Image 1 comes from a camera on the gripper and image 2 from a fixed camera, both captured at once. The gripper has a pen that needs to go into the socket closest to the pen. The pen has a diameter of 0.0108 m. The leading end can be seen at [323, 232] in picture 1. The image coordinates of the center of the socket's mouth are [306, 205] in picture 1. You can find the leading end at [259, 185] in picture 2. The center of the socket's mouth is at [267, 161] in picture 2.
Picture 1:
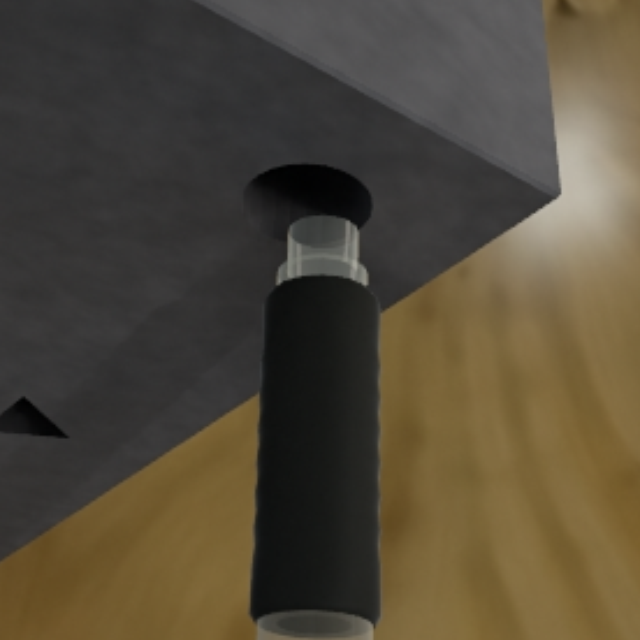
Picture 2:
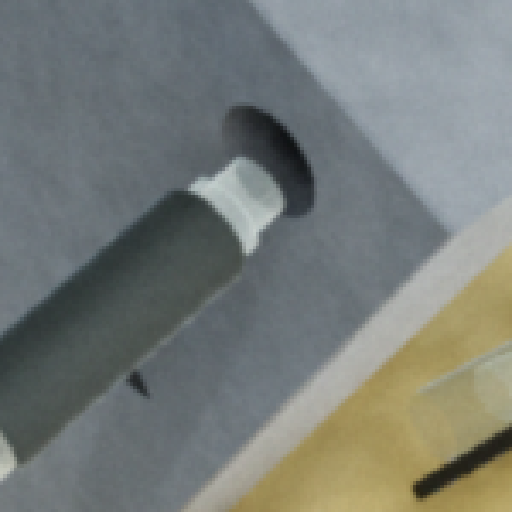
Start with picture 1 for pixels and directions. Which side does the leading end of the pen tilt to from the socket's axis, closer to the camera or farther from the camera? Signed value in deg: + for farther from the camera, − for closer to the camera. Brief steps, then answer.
If it were straight, the pen would be seen about 54° from end-on
It's seen about 62° from end-on
Its rear end leans 62 - 54 = 8° farther from the camera, so its leading end points closer to the camera
=> -8
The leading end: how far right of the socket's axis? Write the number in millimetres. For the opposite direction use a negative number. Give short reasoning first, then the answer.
Leading end at [323, 232], socket at [306, 205]
Gap along the axis ≈ 2.9 mm
Pushed straight in, it lands at [323, 208]
Its miss has a component of 17.6 px right
Scale that way ≈ 10.43 px/mm
Offset = 17.6 / 10.43 = 1.7 mm
=> +1.7
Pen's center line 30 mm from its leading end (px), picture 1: [316, 542]
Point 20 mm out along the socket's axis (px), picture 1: [300, 386]
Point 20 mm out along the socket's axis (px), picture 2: [115, 267]
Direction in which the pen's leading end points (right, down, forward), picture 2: [0.74, -0.62, 0.26]
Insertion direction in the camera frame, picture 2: [0.78, -0.52, 0.34]
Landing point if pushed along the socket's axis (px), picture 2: [280, 170]
